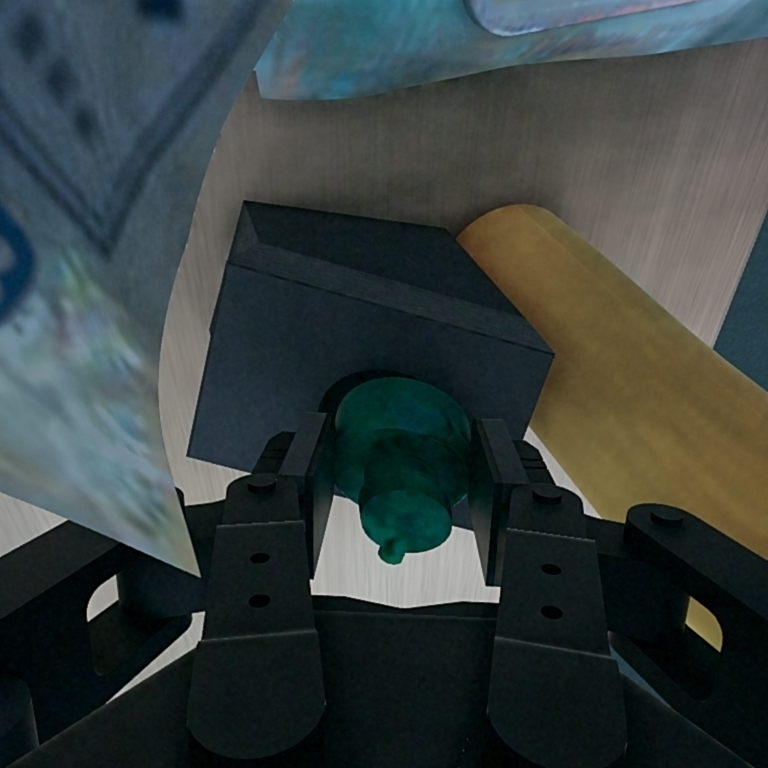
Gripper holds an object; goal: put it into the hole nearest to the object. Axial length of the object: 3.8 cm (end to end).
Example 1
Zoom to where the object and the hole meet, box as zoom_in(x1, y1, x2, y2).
zoom_in(270, 290, 560, 580)
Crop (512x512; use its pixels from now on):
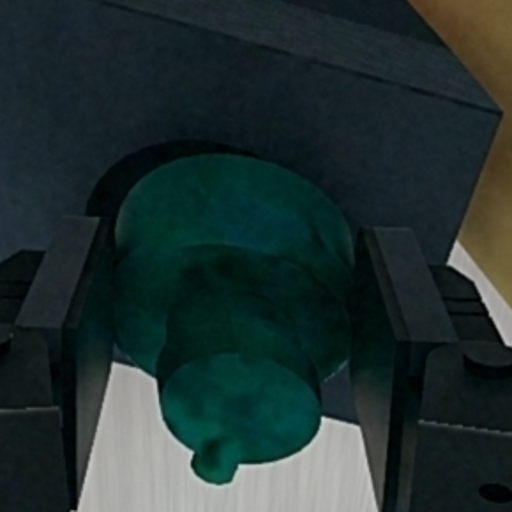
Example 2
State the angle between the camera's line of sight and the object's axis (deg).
35
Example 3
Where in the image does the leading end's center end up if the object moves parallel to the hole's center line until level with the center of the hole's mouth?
(234, 226)
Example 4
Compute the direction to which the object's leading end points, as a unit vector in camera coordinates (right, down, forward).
[0.01, -0.52, 0.86]
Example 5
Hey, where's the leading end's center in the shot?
(234, 240)
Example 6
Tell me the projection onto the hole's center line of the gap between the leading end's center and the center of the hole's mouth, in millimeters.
5.8
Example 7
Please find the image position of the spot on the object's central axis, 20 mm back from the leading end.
(237, 326)
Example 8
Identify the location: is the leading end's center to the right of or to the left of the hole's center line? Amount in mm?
4.2 mm right
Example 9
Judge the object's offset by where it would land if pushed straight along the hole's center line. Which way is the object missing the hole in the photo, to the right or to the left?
It's missing it to the right.
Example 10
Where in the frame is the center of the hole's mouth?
(206, 242)
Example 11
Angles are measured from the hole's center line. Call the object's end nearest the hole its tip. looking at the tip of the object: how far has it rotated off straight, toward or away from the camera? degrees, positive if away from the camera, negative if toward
-13°
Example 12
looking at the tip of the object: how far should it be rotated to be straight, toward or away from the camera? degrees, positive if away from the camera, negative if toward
+13°
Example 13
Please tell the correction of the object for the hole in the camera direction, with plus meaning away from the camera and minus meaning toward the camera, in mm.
+2.6 mm
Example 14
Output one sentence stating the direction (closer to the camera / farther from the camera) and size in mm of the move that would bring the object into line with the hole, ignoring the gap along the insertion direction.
Move it 2.6 mm farther from the camera.
